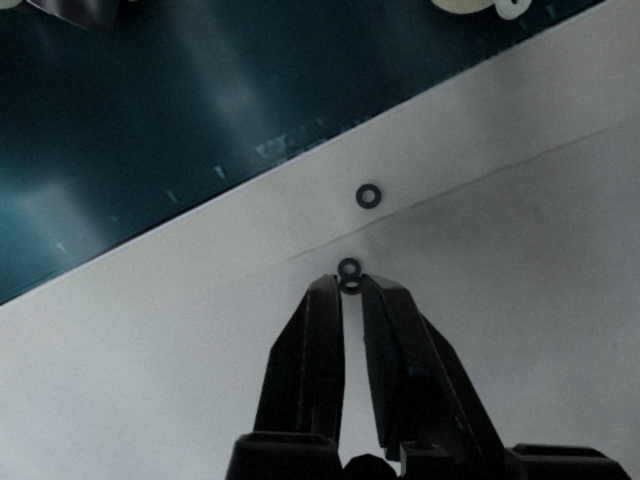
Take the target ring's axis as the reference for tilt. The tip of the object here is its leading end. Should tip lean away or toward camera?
away
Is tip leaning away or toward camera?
toward
